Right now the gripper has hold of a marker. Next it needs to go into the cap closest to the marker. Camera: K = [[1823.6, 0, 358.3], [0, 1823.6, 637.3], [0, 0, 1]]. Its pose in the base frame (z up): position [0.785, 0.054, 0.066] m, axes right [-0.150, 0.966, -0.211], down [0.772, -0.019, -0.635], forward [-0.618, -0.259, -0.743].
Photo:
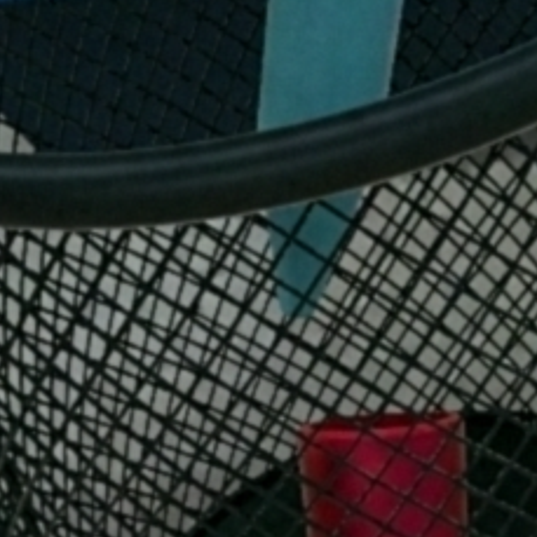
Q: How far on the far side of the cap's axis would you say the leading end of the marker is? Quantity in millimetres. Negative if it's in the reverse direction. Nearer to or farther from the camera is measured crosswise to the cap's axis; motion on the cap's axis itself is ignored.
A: -5.6
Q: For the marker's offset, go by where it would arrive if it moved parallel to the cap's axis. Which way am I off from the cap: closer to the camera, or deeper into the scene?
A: Closer to the camera.
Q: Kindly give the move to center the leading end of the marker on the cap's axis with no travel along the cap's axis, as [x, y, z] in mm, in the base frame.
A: [-5.8, 5.3, -4.3]
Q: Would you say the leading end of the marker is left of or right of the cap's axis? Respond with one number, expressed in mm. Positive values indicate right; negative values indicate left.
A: -7.1
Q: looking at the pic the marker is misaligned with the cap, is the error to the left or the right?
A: to the left
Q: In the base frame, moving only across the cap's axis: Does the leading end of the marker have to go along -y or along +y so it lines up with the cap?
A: +y
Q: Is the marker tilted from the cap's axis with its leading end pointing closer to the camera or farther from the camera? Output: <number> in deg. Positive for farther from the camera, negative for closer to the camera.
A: 10
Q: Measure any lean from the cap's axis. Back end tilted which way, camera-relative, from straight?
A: Toward the camera.
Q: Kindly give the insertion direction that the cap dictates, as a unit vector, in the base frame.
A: [0.60, 0.00, -0.80]
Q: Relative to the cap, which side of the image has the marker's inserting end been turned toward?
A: Left
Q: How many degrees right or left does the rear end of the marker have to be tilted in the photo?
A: 12° left.
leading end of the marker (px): (296, 315)
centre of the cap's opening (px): (379, 421)
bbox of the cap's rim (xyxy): [308, 411, 449, 431]
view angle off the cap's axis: 83°
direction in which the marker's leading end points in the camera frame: [-0.13, 0.91, 0.38]
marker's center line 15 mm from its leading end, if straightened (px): (282, 150)
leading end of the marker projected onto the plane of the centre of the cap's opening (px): (306, 433)
